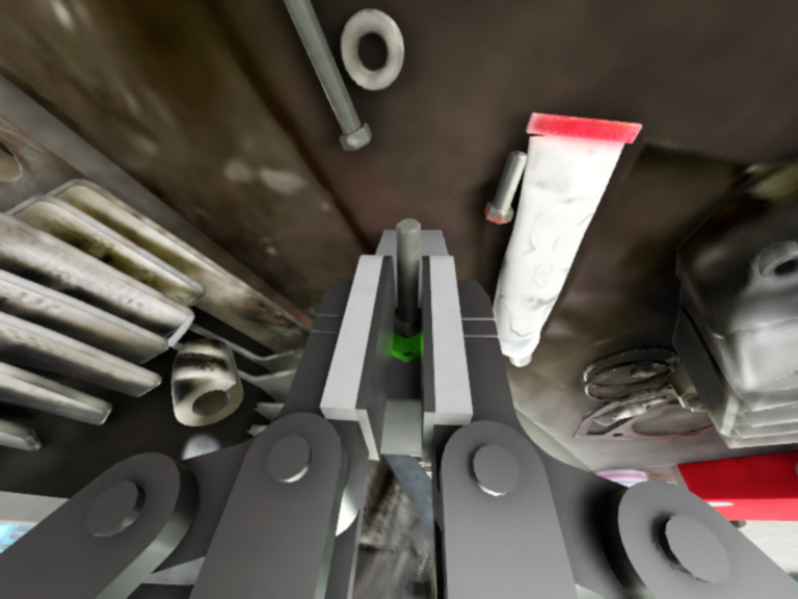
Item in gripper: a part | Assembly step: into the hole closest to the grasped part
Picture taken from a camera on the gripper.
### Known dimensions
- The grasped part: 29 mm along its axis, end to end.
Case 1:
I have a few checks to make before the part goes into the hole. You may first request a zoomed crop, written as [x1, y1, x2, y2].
[310, 160, 540, 390]
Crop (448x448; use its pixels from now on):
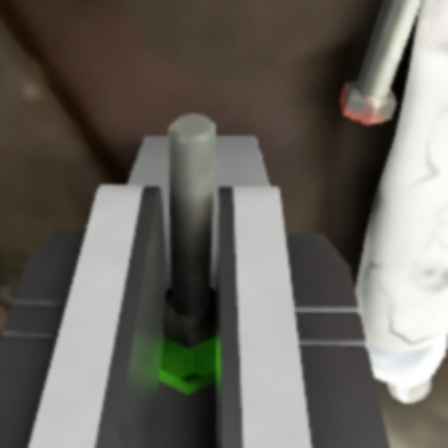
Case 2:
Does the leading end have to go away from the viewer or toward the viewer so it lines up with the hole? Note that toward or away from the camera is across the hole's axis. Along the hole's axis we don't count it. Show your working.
Leading end at (190, 324), hole at (190, 341)
Gap along the axis ≈ 0.9 mm
Pushed straight in, it lands at (190, 329)
Its miss has a component of 12.0 px away from the viewer
Scale that way ≈ 5.97 px/mm
Offset = 12.0 / 5.97 = 2.0 mm
Answer: Toward
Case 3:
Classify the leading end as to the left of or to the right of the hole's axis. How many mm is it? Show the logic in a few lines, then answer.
Leading end at (190, 324), hole at (190, 341)
Gap along the axis ≈ 0.9 mm
Pushed straight in, it lands at (190, 329)
Its miss has a component of 0.9 px to the right
Scale that way ≈ 7.36 px/mm
Offset = 0.9 / 7.36 = 0.1 mm
Answer: 0.1 mm right
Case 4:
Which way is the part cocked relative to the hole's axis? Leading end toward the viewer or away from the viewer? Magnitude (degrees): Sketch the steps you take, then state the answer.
Leading end at (190, 324)
20 mm back along its center line: (189, 204)
If it were straight, that would be at (186, 214)
The difference has a component of 10.7 px away from the viewer
At about 5.95 px/mm, that's 10.7 / 5.95 = 1.8 mm
Its tail end leans asin(1.8 / 20) = 5° that way, so its leading end points toward the viewer
Answer: 5 deg toward
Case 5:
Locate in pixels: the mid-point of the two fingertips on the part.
(187, 283)
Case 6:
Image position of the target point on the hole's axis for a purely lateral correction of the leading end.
(189, 337)
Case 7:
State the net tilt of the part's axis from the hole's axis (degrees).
5
